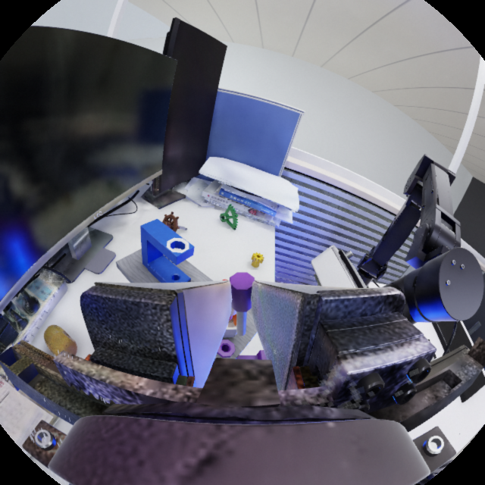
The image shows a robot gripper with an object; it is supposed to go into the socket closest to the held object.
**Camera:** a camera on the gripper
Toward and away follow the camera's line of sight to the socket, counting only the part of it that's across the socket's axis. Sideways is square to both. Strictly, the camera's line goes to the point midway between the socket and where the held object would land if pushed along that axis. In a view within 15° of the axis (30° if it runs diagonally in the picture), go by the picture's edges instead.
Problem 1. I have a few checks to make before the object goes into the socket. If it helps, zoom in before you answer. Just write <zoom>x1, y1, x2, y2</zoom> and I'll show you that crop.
<zoom>200, 280, 300, 380</zoom>
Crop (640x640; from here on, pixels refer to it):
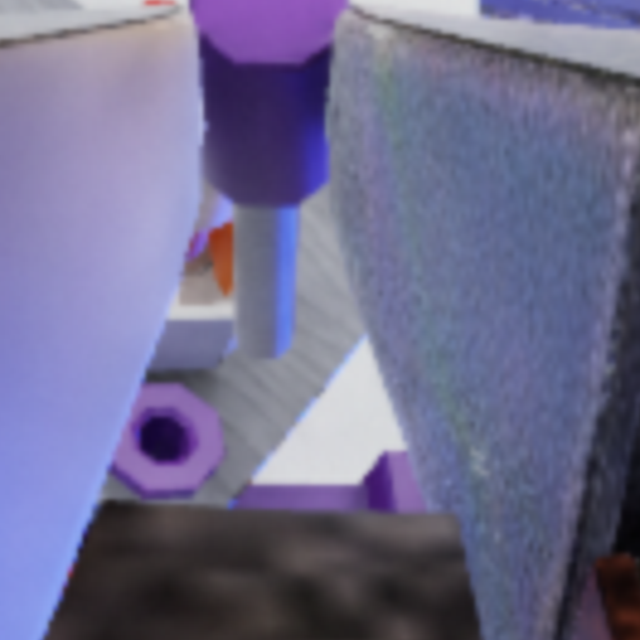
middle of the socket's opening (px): (164, 435)
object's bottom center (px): (263, 347)
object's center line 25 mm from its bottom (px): (265, 241)
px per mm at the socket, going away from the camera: 5.8
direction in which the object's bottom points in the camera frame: [-0.01, 0.80, 0.61]
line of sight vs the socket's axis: 26°
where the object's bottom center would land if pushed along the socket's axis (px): (187, 479)
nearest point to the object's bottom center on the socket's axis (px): (234, 296)
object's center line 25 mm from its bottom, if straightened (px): (322, 243)

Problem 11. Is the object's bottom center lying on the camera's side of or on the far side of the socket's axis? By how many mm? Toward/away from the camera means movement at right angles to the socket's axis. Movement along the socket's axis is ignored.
4.8 mm to the camera's side

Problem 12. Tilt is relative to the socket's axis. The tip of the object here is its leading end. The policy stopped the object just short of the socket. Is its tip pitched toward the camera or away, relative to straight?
Its tip is pitched away from the camera.

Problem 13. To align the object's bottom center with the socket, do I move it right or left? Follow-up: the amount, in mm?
6.0 mm left

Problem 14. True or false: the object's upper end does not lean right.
true

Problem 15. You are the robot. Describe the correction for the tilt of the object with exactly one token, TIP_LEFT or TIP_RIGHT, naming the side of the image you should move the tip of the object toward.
TIP_LEFT
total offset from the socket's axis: 7.7 mm
